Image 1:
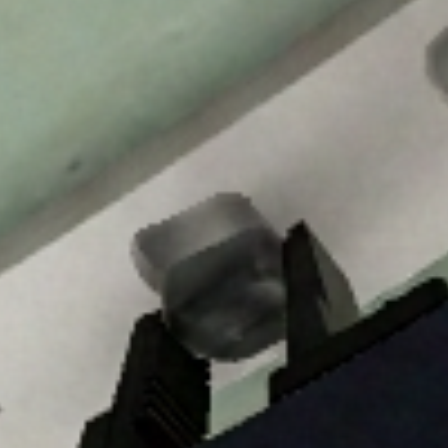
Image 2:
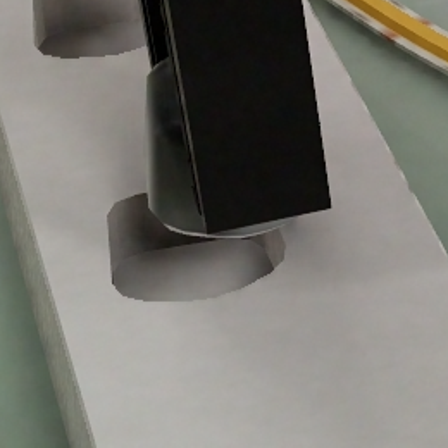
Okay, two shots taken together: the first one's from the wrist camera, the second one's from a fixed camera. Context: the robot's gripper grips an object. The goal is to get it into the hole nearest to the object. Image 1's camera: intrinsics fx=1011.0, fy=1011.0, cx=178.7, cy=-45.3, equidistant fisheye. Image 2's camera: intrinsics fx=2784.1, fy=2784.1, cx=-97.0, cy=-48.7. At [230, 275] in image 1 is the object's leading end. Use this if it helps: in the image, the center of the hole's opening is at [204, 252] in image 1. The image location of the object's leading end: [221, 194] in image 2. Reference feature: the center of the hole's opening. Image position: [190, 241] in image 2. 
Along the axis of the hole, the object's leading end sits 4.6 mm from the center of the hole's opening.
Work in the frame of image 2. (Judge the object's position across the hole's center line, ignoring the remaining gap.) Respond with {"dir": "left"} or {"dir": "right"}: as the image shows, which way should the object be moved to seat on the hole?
{"dir": "left"}
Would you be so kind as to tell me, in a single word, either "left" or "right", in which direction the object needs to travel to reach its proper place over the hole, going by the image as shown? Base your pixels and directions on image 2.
left
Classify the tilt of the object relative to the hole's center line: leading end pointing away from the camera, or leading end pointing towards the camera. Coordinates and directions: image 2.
towards
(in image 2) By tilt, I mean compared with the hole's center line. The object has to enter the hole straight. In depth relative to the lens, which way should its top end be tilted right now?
Toward the lens
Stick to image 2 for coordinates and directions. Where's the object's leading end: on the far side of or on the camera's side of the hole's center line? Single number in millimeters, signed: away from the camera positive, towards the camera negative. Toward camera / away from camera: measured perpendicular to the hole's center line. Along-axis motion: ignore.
3.4
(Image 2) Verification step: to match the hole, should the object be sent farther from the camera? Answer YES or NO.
NO
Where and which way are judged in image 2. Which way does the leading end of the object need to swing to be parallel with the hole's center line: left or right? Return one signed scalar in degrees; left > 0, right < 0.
-8
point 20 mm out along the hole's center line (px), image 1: [204, 308]
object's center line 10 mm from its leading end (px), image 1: [236, 307]
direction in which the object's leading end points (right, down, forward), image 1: [-0.07, -0.34, 0.94]
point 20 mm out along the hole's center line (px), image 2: [178, 106]
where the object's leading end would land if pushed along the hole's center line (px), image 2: [224, 225]
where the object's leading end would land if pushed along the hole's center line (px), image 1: [230, 263]
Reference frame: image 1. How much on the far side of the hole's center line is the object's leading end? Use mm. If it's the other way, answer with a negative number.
2.5
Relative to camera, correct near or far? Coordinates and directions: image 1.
Near
